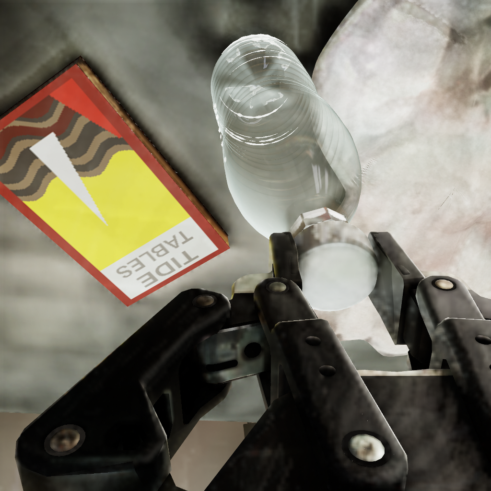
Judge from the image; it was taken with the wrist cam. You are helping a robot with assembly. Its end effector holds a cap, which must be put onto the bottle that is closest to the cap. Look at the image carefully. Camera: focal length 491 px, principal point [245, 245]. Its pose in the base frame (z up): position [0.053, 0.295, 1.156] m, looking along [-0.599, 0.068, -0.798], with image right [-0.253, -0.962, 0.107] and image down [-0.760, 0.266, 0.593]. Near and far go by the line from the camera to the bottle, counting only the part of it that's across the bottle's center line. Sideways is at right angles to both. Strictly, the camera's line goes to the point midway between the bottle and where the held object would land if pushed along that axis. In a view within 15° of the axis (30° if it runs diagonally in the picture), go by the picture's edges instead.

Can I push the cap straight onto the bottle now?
No. Tilt the cap's rear end 3 degrees right and 5 degrees away from the camera, pivoting on its leading end. Move the cap 8.0 mm away from the camera. Then guide it straight on.
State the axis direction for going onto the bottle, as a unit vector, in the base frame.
[0.00, 0.00, -1.00]
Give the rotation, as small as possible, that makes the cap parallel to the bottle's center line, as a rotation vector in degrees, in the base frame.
[4, -4, 0]
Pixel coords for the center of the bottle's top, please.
[323, 246]
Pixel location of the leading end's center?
[328, 257]
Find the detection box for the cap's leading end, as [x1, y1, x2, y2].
[284, 220, 371, 291]
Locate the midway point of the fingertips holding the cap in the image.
[326, 258]
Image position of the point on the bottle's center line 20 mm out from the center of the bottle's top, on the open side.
[336, 281]
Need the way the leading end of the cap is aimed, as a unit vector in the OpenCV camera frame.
[-0.03, -0.55, 0.84]
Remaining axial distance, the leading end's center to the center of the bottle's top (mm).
16.2 mm
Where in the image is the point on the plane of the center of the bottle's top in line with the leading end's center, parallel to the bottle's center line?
[317, 230]
